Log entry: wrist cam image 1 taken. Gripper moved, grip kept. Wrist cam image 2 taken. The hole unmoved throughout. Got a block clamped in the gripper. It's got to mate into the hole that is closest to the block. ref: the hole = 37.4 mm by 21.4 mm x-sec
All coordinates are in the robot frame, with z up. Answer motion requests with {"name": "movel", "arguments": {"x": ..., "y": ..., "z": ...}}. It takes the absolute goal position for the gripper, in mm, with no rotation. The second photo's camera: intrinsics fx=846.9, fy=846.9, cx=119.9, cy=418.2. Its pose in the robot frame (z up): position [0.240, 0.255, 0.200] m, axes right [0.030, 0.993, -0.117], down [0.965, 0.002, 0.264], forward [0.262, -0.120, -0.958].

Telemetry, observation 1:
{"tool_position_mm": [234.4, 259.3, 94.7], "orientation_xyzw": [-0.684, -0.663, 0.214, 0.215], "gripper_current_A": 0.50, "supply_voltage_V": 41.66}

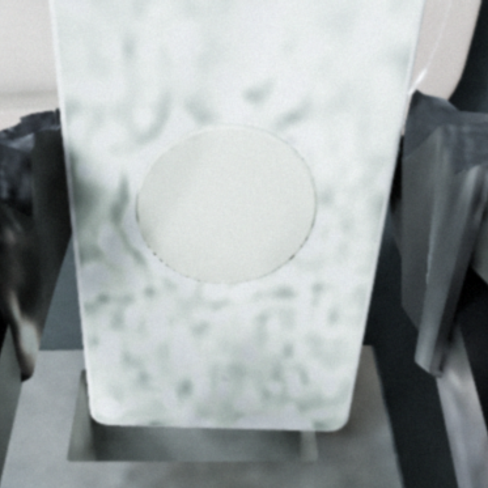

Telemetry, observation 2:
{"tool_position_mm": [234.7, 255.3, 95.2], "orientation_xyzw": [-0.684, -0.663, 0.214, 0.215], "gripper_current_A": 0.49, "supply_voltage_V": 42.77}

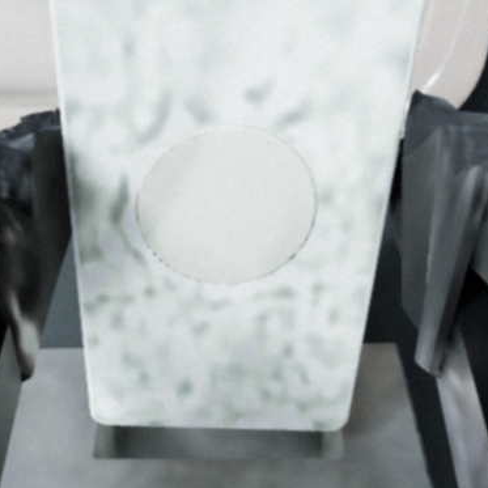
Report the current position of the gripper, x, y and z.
[234.7, 255.3, 95.2]
